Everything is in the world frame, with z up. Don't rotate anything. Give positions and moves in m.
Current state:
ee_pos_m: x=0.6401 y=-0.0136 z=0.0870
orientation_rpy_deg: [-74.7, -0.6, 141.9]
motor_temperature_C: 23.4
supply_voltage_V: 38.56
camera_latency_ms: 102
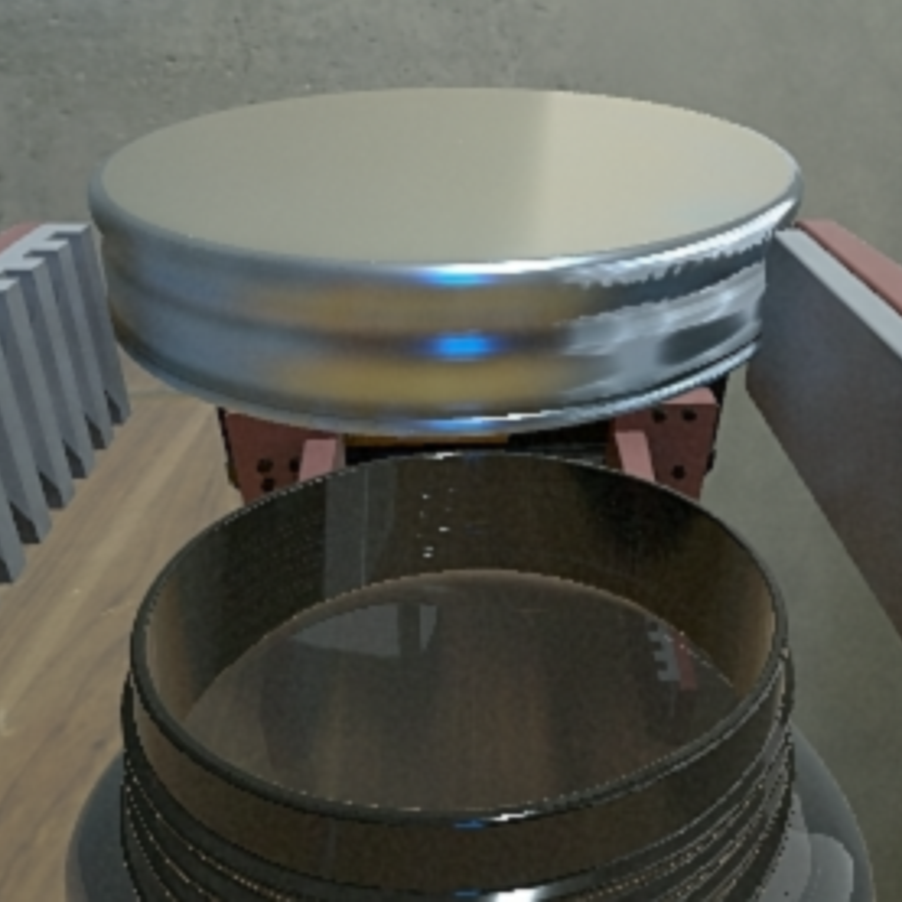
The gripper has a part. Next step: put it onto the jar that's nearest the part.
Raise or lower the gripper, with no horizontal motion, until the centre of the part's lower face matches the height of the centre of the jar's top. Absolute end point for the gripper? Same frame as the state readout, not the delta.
x=0.6401 y=-0.0136 z=0.0497

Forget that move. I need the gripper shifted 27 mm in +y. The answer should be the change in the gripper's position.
x=0.0000 y=0.0270 z=0.0000
